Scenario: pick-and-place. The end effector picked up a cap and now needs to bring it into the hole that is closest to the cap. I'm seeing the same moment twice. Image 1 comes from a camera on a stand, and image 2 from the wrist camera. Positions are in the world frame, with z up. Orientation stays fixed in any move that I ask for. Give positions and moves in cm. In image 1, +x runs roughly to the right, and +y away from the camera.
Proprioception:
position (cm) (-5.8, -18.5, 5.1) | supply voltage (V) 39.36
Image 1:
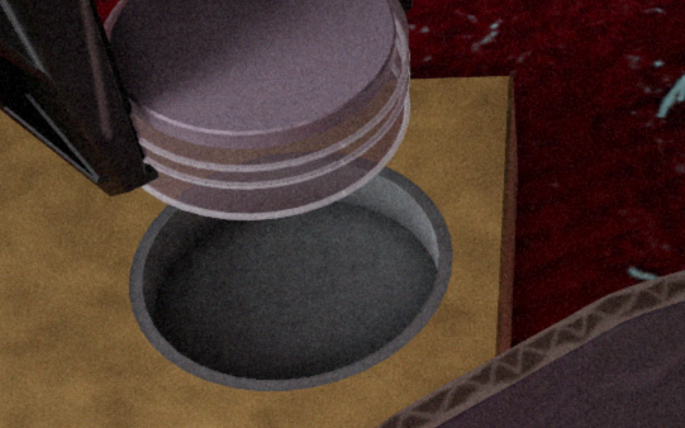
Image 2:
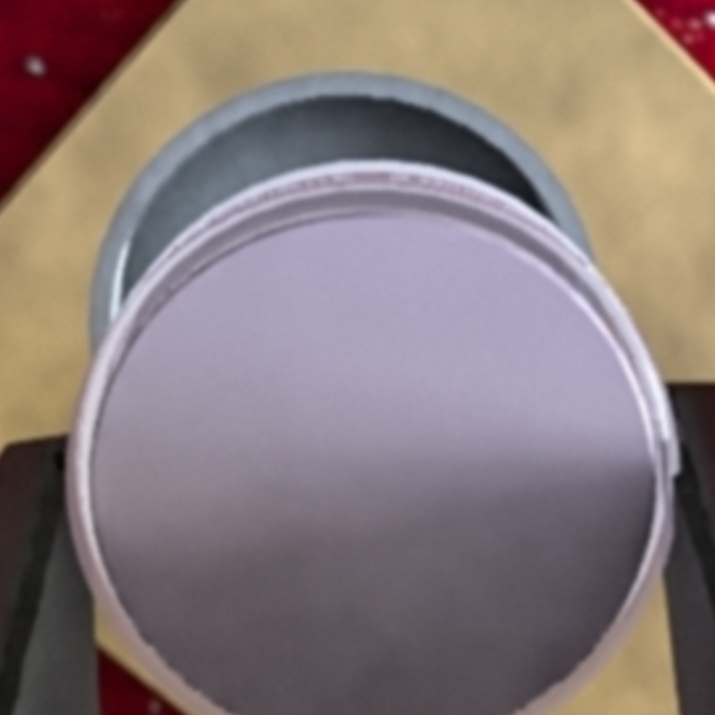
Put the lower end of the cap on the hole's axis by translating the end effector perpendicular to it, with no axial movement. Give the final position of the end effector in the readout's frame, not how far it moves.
(-5.8, -18.4, 5.1)
